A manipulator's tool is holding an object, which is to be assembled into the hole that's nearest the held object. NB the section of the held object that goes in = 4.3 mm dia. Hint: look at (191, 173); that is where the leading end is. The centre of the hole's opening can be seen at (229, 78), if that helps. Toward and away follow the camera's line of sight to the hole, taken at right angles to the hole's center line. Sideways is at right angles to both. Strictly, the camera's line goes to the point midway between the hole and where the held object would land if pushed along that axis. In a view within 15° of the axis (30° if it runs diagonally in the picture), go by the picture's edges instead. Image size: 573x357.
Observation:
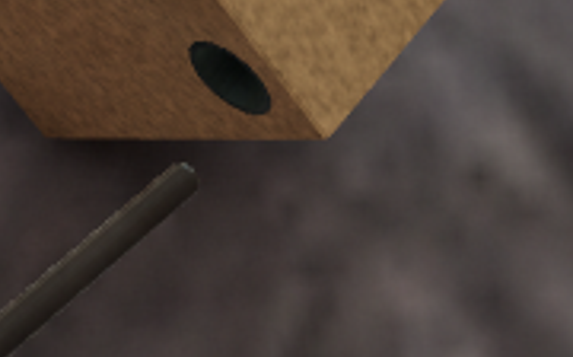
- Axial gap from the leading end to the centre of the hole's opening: 13.9 mm
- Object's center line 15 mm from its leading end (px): (91, 259)
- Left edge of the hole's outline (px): (197, 50)

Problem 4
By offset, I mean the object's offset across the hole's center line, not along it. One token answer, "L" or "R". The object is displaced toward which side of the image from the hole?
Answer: R

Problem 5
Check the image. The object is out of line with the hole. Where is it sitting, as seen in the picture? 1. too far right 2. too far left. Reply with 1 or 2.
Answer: 1

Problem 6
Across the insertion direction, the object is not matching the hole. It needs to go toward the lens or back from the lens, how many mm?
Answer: Back from the lens, 4.5 mm.

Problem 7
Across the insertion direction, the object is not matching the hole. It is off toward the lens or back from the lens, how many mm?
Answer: Toward the lens, 4.5 mm.
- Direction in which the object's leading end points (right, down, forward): [0.69, -0.61, 0.39]
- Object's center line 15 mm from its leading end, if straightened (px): (108, 269)
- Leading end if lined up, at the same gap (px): (155, 164)

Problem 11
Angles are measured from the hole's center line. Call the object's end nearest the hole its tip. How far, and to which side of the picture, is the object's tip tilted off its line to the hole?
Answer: 8° to the right

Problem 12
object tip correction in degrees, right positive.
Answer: -8
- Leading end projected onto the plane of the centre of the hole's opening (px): (265, 86)
